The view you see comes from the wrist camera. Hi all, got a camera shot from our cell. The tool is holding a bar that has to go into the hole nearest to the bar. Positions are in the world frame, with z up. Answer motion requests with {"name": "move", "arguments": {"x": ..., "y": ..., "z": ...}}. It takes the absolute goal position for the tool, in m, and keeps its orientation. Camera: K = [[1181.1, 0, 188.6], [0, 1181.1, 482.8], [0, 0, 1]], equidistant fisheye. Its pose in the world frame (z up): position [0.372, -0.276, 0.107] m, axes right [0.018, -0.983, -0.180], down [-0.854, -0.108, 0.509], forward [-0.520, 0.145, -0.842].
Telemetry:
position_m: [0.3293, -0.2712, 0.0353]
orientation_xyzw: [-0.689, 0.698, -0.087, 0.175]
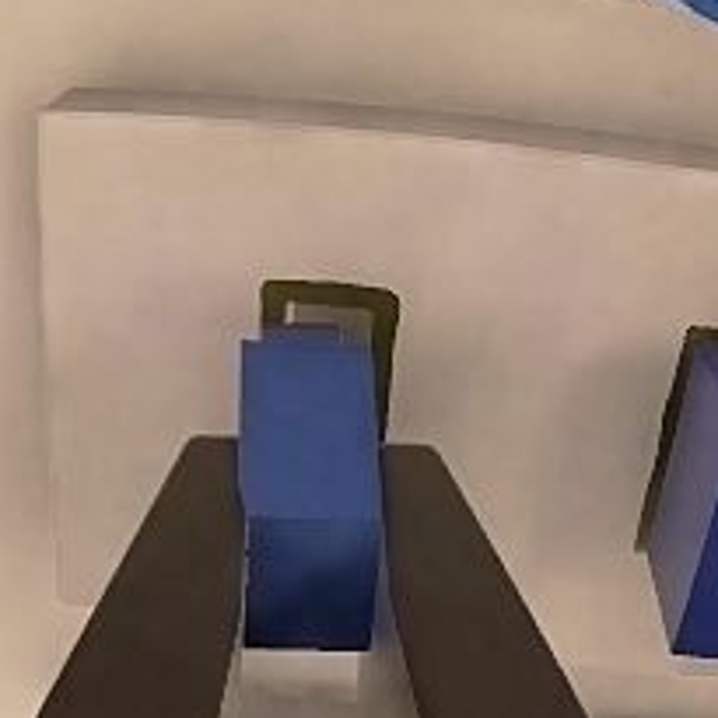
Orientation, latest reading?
[-0.689, 0.698, -0.087, 0.175]
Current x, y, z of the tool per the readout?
[0.3293, -0.2712, 0.0353]
